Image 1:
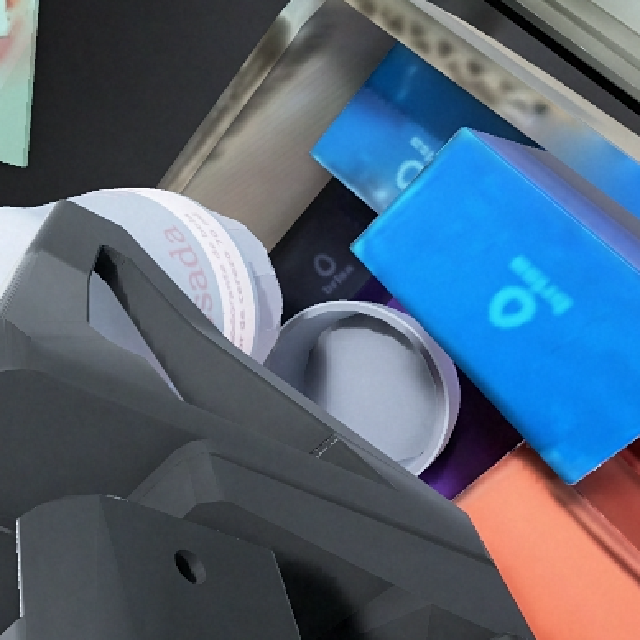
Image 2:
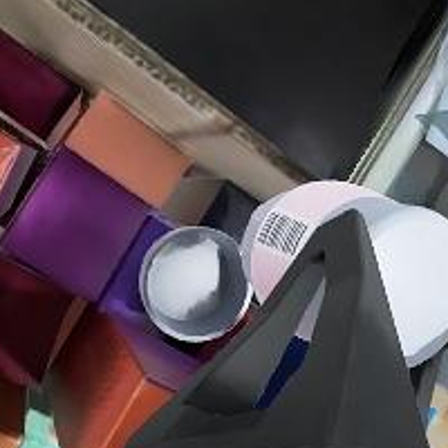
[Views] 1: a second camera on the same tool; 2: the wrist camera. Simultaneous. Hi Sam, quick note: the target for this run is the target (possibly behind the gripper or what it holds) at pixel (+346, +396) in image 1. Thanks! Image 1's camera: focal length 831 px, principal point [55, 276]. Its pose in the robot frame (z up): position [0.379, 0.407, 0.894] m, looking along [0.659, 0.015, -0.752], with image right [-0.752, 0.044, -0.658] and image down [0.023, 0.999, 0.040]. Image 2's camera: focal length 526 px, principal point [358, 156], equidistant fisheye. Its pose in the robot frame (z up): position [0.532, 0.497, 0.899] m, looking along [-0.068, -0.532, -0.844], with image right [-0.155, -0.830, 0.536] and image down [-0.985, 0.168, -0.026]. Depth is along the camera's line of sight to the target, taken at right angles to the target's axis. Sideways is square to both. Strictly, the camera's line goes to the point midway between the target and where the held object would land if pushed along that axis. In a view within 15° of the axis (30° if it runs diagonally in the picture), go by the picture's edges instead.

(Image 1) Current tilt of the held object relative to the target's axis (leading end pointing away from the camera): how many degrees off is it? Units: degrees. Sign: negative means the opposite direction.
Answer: 2

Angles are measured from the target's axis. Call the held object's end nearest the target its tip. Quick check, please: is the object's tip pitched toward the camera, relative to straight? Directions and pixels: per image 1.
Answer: No

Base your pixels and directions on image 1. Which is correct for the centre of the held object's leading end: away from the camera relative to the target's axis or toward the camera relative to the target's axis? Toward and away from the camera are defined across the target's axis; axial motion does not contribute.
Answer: away

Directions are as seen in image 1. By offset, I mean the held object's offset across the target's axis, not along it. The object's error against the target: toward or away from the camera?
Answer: Away

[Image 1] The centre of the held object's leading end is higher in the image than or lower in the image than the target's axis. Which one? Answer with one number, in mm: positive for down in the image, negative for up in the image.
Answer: -32.7

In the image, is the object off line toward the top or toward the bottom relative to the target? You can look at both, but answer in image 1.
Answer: Toward the top

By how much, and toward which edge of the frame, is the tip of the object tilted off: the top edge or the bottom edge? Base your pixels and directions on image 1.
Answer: 2° toward the top edge

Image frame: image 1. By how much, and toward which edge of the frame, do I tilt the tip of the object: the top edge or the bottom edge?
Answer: 2° toward the bottom edge
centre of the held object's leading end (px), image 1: [194, 302]
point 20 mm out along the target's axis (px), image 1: [315, 408]
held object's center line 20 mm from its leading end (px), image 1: [150, 309]
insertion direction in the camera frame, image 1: [0.66, -0.04, 0.75]
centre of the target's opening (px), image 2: [199, 285]
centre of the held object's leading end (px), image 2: [296, 248]
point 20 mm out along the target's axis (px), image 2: [211, 294]
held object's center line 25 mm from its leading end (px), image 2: [327, 260]
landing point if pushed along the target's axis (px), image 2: [251, 234]
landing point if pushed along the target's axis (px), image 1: [284, 291]

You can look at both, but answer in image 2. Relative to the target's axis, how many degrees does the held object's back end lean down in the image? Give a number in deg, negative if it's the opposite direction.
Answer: 3

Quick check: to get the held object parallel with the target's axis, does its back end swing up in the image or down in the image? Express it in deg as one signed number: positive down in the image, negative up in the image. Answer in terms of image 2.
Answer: -3
